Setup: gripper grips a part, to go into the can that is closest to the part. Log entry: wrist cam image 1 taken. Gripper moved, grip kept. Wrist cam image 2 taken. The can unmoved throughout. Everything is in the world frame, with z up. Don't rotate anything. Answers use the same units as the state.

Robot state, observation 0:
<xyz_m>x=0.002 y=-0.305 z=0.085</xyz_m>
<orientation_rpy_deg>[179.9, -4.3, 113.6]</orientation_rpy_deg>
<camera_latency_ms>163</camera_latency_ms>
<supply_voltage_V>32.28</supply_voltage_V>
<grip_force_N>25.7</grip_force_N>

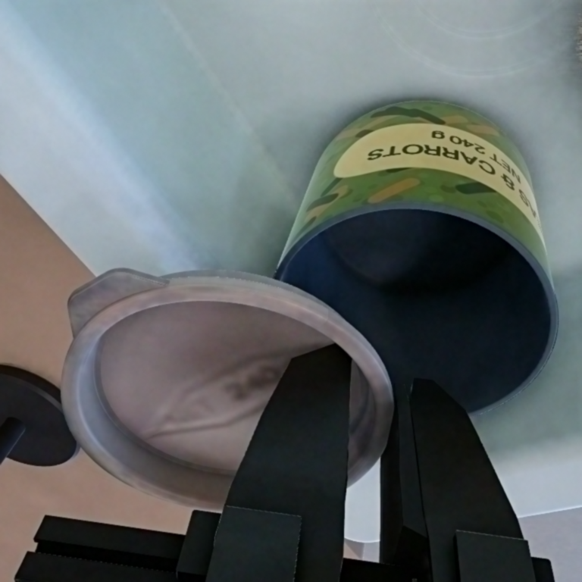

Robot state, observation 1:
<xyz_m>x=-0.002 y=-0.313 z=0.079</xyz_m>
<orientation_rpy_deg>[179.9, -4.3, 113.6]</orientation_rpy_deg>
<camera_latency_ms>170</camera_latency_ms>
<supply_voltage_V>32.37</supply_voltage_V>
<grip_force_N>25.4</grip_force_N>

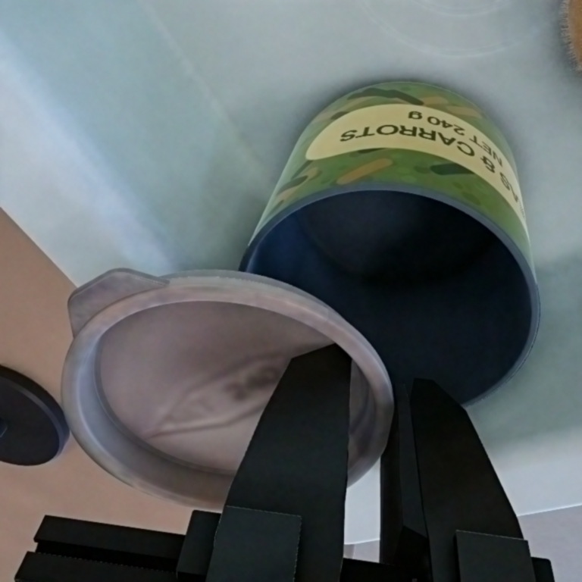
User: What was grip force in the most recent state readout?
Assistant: 25.4 N
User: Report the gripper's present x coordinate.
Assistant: -0.002
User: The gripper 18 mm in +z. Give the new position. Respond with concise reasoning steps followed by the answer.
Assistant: Now at x=-0.002 y=-0.313 z=0.079
Move by x=0.000 y=0.000 z=0.018
x: -0.002 + 0.000 = -0.002
y: -0.313 + 0.000 = -0.313
z: 0.079 + 0.018 = 0.097
So: x=-0.002 y=-0.313 z=0.097
